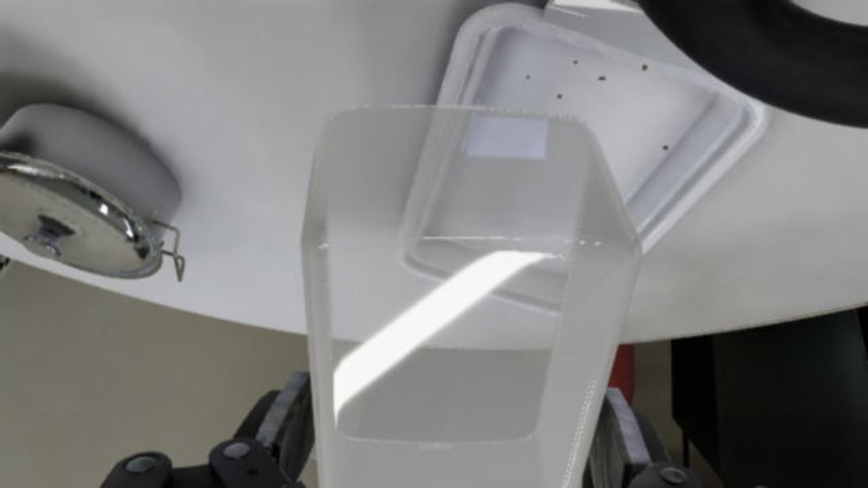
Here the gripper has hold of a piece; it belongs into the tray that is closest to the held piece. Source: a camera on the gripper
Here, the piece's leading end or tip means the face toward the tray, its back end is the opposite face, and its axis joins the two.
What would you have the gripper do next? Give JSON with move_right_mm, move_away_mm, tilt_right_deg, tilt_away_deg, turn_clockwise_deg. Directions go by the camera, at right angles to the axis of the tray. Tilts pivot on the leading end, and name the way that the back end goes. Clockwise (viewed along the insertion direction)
{"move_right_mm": 27.6, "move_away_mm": -3.9, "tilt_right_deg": -12, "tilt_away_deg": 25, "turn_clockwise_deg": 12}
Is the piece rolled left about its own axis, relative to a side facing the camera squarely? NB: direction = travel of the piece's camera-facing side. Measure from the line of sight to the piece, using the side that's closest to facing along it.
No
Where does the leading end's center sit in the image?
(446, 304)
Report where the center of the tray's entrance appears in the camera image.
(538, 207)
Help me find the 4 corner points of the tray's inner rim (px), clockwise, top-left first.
(483, 12), (772, 107), (570, 318), (398, 267)
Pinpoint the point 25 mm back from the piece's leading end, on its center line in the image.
(449, 351)
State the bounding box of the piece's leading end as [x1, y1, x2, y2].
[314, 97, 605, 446]
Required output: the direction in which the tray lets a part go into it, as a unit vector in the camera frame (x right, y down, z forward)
[0.21, -0.80, 0.56]
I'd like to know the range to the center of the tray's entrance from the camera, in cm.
24.0 cm
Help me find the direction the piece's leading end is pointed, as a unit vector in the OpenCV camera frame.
[-0.03, -0.52, 0.86]
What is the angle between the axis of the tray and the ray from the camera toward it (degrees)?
50.7
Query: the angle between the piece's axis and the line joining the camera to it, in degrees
37.1
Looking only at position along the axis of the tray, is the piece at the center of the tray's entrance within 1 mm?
No
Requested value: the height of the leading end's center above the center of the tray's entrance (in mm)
48.6
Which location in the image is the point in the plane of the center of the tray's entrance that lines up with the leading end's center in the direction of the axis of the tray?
(469, 201)
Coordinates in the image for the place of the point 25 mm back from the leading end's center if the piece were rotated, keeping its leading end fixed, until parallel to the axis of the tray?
(431, 368)
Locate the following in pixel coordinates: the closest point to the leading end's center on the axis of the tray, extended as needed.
(523, 314)
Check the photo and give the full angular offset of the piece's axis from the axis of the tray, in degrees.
27.3
